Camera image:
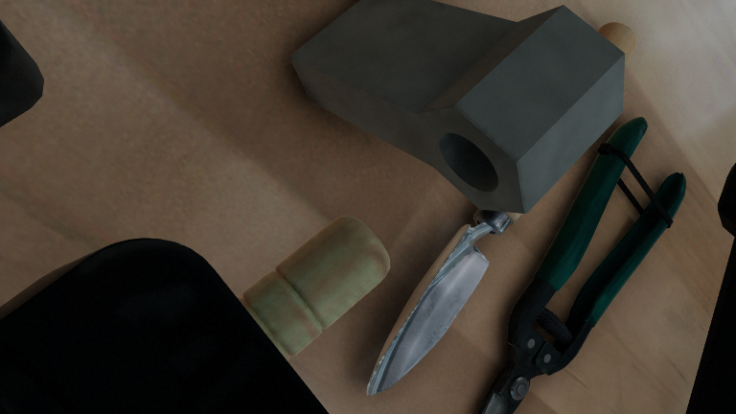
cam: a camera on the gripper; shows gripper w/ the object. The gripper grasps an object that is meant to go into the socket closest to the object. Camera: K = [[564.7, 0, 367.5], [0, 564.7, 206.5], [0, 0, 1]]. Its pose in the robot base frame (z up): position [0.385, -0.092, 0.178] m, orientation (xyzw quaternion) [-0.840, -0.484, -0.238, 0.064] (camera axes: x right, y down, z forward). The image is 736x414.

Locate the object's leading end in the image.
[372, 238]

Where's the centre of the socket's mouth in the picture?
[467, 163]

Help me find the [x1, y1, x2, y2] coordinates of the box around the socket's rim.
[439, 132, 498, 191]

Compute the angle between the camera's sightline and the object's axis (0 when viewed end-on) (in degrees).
75.8°

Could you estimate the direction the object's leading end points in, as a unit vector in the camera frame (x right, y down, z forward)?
[0.75, -0.61, 0.27]

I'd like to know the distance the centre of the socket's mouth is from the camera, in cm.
13.9 cm

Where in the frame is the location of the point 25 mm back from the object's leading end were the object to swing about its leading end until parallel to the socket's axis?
[288, 318]

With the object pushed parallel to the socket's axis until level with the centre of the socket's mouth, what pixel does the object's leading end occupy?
[464, 150]

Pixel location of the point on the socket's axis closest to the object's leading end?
[378, 250]

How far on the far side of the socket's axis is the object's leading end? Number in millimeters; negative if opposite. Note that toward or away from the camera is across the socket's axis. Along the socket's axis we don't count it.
-3

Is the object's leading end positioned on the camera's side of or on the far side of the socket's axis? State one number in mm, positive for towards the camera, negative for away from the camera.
3

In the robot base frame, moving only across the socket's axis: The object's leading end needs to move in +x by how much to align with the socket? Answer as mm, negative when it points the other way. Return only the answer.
4

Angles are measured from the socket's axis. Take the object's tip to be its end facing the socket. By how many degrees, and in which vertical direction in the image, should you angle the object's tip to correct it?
3.9° up

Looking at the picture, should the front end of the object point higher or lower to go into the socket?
higher

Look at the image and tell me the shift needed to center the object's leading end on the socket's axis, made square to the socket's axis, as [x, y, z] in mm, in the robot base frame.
[4.0, 0.7, -1.7]

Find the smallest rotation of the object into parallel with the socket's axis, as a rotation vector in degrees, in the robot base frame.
[-2, 0, 3]

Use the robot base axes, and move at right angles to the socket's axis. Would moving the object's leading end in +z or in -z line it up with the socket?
-z

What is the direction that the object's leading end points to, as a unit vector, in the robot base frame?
[-0.11, 0.99, 0.03]

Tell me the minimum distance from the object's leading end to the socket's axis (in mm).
4 mm
